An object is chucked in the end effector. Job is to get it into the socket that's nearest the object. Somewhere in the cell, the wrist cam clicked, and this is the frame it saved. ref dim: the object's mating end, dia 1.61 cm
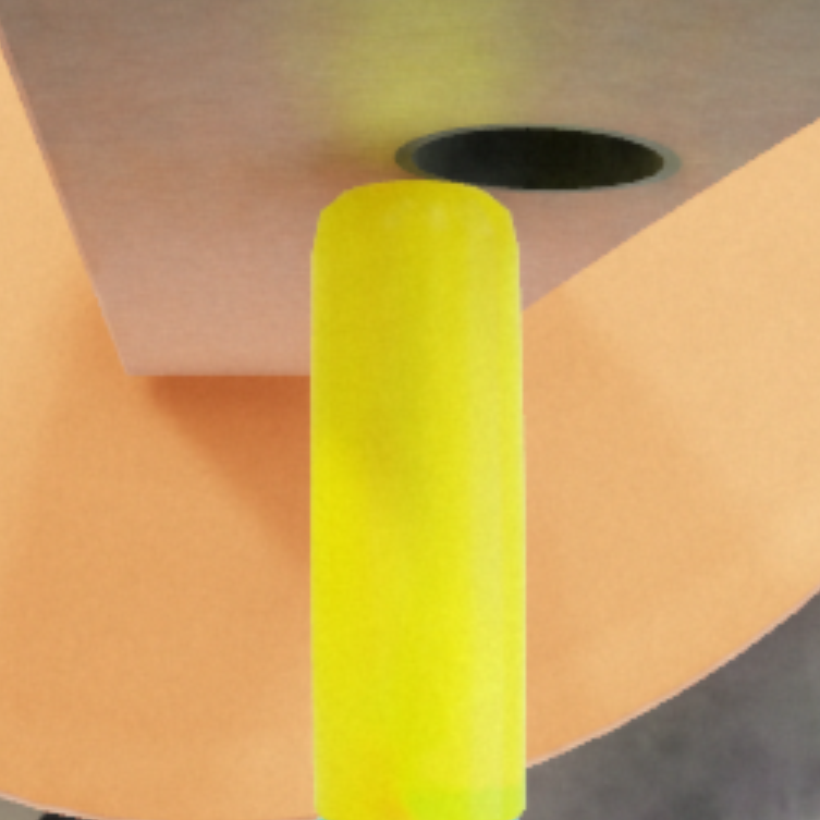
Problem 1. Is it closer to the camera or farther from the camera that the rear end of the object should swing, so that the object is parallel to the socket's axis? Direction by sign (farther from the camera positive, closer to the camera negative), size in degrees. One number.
-1
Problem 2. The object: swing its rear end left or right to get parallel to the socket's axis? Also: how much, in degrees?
left, 1°
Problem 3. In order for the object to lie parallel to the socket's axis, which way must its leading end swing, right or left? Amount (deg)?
right, 1°
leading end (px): (414, 188)
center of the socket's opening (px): (537, 161)
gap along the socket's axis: 0.0025 m
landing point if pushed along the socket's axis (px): (414, 158)
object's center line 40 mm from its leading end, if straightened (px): (409, 697)
